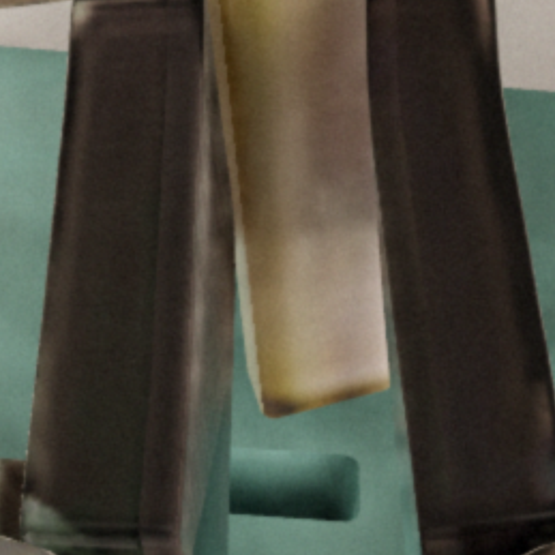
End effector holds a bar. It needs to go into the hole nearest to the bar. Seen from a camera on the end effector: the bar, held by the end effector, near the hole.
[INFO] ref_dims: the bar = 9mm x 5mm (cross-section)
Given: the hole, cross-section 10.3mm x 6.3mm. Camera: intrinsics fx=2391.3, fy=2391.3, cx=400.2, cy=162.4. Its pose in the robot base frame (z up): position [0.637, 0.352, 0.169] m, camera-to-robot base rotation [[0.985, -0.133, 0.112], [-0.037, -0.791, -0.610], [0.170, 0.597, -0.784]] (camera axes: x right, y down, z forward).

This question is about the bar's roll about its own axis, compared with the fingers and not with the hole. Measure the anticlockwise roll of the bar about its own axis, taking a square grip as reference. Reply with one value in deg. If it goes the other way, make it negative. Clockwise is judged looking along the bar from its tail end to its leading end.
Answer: 15

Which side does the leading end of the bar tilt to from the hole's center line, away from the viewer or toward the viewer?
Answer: away

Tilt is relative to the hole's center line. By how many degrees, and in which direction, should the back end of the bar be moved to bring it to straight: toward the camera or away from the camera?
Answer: 14°, away from the camera

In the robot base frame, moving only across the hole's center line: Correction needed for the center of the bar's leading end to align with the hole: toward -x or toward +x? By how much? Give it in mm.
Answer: -x, 2.4 mm

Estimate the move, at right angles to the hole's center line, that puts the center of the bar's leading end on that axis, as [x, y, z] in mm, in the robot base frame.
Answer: [-2.4, 0.4, 2.8]

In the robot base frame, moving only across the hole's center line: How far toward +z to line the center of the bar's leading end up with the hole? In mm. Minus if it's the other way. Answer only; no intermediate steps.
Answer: 2.8

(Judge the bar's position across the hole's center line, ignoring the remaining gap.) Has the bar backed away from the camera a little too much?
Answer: Yes

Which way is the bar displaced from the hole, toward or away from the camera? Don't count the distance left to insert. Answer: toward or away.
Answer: away

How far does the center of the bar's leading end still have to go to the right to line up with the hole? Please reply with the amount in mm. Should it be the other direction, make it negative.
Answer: -1.8

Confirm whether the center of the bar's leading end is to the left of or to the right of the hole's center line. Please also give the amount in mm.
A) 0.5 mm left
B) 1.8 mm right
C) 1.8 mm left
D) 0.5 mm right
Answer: B

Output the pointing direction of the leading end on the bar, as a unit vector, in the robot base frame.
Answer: [0.02, -0.98, -0.22]

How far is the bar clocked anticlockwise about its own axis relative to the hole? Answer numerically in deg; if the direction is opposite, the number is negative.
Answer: 17

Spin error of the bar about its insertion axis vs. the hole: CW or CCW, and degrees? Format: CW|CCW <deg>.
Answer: CCW 17

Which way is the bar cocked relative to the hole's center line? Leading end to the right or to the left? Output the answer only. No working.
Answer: right

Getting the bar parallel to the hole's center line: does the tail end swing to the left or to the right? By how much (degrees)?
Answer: right, 6°

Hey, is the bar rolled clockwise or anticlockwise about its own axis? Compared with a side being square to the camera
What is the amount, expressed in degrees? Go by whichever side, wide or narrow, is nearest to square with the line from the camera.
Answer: anticlockwise, 12°
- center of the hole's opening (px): (281, 483)
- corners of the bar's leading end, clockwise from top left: (244, 365), (376, 331), (398, 390), (264, 425)
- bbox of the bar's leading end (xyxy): [244, 331, 398, 425]
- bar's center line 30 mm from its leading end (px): (298, 70)
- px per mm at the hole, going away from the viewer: 10.6
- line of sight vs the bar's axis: 35°
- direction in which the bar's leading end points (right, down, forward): [0.02, 0.64, 0.77]

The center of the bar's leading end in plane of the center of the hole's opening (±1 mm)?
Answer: no
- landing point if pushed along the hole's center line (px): (312, 452)
